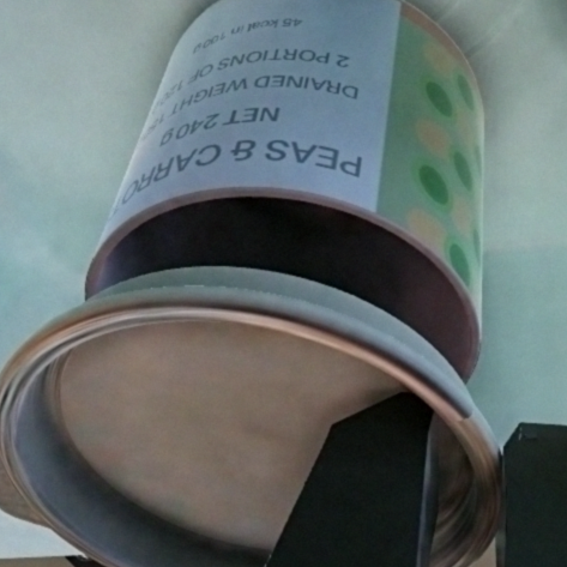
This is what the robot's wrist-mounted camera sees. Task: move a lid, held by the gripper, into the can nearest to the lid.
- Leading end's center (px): (262, 429)
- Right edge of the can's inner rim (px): (464, 369)
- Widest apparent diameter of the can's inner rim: 377 px
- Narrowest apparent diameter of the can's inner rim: 235 px
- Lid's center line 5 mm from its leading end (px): (254, 460)
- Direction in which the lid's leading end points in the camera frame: [0.09, -0.67, 0.73]
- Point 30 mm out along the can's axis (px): (251, 503)
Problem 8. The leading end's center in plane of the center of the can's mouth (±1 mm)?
No
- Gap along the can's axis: 25.4 mm
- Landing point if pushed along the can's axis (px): (289, 288)
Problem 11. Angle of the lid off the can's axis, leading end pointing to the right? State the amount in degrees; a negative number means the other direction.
3
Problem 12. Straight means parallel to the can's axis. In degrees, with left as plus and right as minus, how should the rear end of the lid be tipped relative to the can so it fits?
-3°
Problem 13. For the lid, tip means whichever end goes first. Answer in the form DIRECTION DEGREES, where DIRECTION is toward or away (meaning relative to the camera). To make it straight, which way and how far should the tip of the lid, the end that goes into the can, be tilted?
toward 5
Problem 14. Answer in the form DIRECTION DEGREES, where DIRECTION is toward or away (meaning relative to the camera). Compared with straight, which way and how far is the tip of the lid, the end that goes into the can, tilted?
away 5
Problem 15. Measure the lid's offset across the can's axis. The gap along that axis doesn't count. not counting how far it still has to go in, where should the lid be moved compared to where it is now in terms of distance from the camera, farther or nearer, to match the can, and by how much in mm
farther, 11.5 mm
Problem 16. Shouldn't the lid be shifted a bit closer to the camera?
No
